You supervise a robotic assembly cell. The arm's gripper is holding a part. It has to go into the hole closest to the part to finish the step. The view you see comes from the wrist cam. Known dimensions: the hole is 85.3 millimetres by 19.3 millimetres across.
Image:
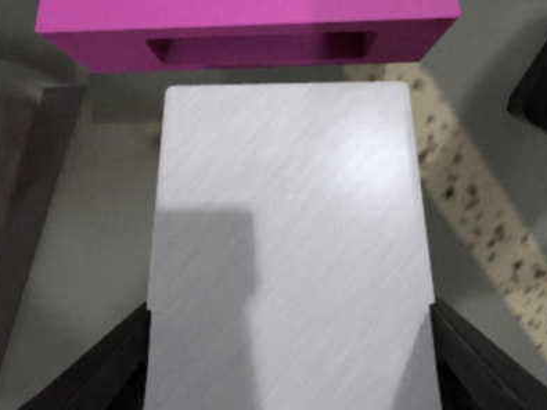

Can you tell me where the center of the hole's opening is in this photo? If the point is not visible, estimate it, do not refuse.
(262, 49)
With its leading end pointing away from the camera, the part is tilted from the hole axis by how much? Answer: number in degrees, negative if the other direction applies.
1
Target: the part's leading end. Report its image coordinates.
(285, 91)
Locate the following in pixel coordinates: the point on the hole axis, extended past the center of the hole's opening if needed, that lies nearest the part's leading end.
(263, 93)
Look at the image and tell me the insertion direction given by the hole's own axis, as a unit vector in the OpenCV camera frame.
[-0.03, -0.97, 0.23]
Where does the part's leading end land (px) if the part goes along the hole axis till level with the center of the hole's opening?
(284, 45)
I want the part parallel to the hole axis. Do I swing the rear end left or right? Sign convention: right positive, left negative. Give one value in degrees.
1
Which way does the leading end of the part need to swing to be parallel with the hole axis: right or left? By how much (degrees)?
1° left
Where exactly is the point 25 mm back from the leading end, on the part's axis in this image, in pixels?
(286, 157)
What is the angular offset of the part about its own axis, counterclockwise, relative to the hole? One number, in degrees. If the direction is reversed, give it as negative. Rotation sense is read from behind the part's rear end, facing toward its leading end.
0
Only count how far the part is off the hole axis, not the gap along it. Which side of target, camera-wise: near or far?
Near.
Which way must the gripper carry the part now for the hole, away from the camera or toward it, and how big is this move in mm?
Away from the camera, 2.1 mm.
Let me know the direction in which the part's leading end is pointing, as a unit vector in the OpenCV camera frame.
[-0.01, -0.97, 0.24]
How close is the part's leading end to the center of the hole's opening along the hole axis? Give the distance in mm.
18.6 mm
